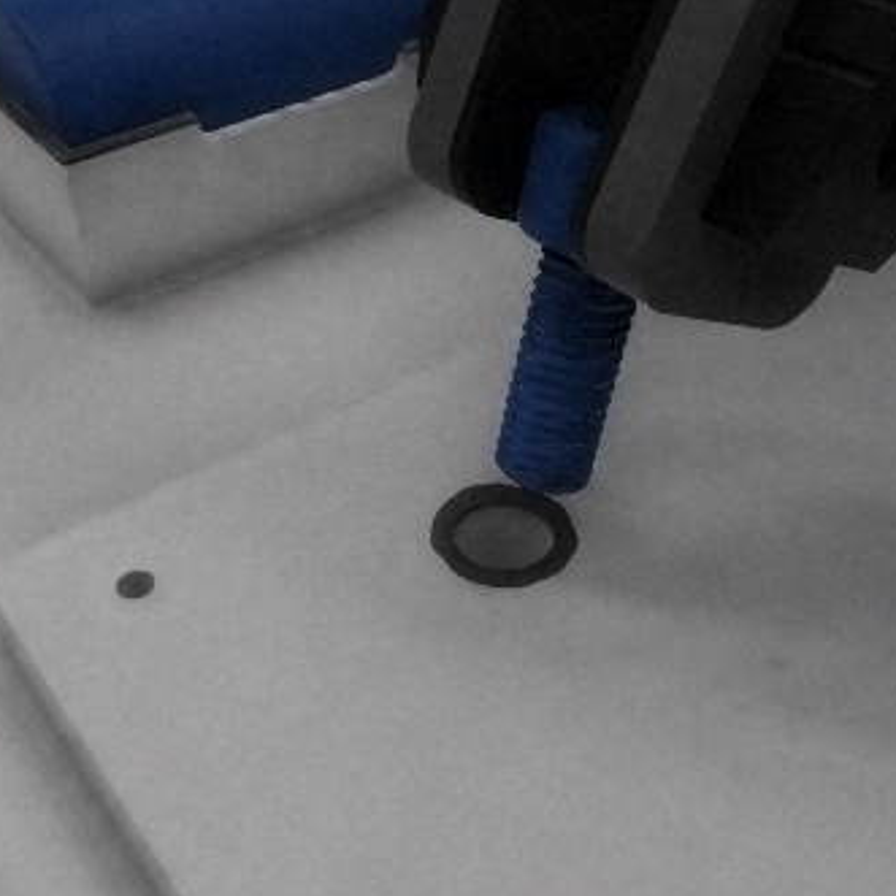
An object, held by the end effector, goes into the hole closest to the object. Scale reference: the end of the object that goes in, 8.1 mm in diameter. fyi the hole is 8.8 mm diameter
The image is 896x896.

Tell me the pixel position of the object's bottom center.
(541,470)

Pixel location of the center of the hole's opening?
(503,533)

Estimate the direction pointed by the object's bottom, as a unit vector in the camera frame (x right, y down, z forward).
[-0.13, 0.86, 0.50]

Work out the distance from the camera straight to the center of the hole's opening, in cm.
10.9 cm

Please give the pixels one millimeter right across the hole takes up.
11.6

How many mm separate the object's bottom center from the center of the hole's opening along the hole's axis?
7.5 mm

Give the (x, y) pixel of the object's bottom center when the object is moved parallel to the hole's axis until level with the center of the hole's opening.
(536,535)

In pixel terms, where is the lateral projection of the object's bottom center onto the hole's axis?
(506,468)

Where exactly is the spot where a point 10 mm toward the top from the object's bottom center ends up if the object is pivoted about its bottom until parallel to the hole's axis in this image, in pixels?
(548,373)

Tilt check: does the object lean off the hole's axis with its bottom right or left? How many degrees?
8.4° left

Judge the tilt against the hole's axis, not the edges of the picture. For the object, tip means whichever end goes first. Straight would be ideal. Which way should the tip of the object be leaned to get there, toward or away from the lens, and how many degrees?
Away from the lens, 12.2°

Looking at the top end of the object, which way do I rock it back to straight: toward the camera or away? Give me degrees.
Toward the camera, 12.2°

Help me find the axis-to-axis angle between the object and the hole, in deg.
14.7
